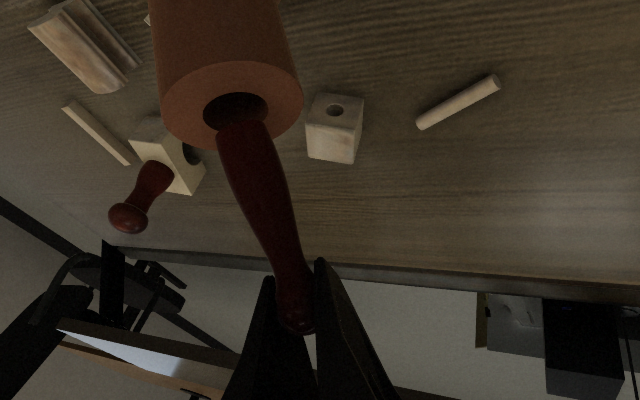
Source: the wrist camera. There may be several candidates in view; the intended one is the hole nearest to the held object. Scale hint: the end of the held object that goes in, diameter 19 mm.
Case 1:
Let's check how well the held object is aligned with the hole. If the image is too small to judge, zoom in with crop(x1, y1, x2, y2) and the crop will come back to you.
crop(80, 10, 360, 290)
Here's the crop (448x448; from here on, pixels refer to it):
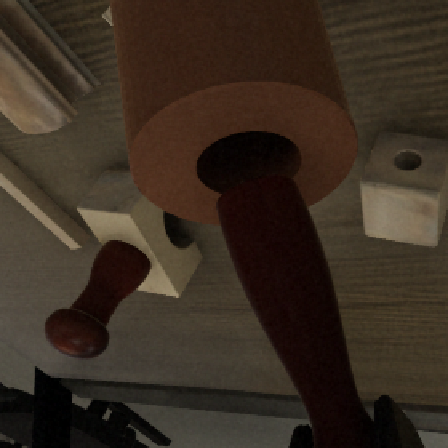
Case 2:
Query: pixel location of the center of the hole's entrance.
(250, 166)
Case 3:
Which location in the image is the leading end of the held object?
(255, 192)
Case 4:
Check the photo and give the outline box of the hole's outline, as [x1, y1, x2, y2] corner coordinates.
[196, 131, 301, 196]
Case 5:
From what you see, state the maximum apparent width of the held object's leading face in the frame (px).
84 px
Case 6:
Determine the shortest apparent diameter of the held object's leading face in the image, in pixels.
31 px
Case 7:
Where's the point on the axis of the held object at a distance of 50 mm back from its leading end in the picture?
(334, 414)
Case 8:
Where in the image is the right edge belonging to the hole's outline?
(301, 157)
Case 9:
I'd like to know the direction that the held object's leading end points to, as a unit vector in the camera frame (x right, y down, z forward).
[-0.35, -0.93, 0.13]
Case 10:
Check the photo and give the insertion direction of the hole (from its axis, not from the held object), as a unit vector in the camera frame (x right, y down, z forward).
[-0.25, -0.90, 0.37]
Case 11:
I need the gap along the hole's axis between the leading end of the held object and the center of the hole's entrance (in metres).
0.0068 m
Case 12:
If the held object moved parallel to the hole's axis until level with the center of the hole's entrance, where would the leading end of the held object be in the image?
(250, 167)
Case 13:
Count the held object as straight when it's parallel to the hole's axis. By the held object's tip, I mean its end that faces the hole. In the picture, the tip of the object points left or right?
left
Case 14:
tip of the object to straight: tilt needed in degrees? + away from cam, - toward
+13°
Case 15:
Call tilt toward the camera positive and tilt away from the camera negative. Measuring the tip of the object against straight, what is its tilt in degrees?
+13°
